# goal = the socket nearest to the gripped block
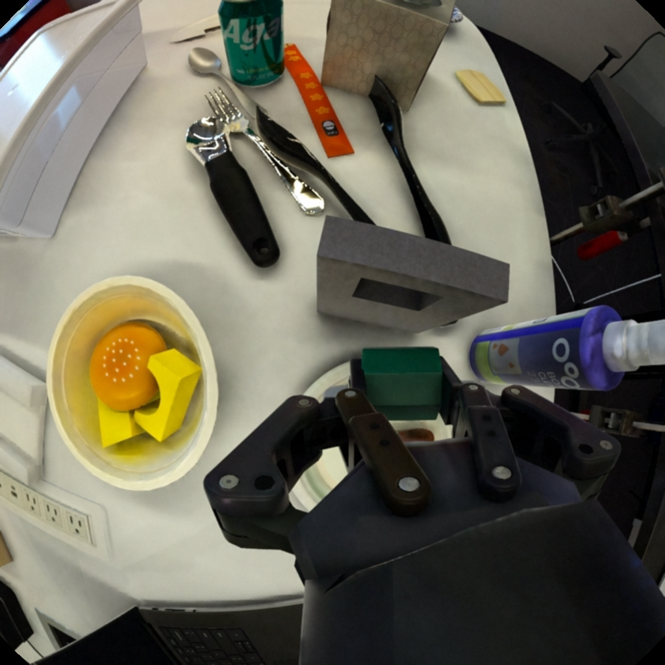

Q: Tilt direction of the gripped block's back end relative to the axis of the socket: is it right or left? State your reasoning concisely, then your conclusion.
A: Leading end at (399, 347)
30 mm back along its center line: (399, 402)
If it were straight, that would be at (389, 402)
The difference has a component of 9.9 px right
At about 1.84 px/mm, that's 9.9 / 1.84 = 5.4 mm
Its back end leans asin(5.4 / 30) = 10° that way, so its leading end points left
So: Right
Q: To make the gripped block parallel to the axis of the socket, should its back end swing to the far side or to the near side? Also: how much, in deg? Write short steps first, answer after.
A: If it were straight, the gripped block would be seen about 84° from end-on
It's seen about 93° from end-on
Its back end leans 93 - 84 = 9° to the far side, so its leading end points to the near side
So: Near side, 9°
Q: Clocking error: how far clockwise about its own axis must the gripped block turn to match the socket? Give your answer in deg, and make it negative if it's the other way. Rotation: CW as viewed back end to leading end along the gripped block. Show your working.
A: Across its leading end, its midline runs from (363, 347) to (436, 347)
Matched to the socket, that would run from (363, 348) to (434, 346)
So it's rolled about 11° counterclockwise
So: 11
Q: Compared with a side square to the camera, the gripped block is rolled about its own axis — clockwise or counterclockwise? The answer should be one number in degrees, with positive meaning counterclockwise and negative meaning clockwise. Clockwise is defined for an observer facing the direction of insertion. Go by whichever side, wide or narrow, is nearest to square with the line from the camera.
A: -4
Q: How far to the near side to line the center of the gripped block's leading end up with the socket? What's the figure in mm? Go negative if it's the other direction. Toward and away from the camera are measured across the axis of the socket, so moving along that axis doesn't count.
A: 10.0
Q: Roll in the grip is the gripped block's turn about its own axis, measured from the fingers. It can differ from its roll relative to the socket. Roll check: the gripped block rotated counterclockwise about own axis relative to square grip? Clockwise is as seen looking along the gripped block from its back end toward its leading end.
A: Yes
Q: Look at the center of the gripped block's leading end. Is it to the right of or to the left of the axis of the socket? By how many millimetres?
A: Right, 7.5 mm
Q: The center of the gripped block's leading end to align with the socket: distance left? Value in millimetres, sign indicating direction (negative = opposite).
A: 7.5
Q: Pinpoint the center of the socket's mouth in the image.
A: (394, 296)
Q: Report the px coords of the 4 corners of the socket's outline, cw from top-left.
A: (361, 277), (444, 297), (418, 311), (351, 296)
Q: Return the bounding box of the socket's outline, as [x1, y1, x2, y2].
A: [351, 277, 444, 311]
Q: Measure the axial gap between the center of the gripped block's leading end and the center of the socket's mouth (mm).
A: 24.6 mm
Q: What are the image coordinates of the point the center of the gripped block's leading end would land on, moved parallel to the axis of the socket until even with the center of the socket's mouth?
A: (407, 303)
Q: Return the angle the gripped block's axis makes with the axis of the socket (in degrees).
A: 14°
